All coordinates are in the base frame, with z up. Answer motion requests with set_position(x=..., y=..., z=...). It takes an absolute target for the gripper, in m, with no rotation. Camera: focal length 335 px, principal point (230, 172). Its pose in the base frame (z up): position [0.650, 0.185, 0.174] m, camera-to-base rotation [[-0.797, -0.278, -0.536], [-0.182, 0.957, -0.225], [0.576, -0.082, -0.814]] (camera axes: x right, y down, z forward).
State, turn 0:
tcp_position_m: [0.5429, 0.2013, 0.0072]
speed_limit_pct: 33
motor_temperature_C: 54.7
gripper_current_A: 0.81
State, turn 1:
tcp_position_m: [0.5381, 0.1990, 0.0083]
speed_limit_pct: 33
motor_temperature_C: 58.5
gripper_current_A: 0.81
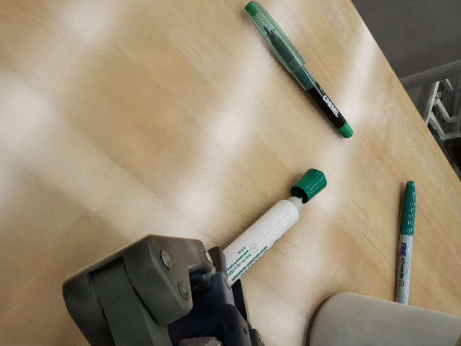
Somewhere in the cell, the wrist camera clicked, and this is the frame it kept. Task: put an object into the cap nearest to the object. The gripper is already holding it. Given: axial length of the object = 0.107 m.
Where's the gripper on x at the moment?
0.5381

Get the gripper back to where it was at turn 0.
set_position(x=0.5429, y=0.2013, z=0.0072)

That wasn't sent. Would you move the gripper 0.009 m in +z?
set_position(x=0.5381, y=0.1990, z=0.0173)
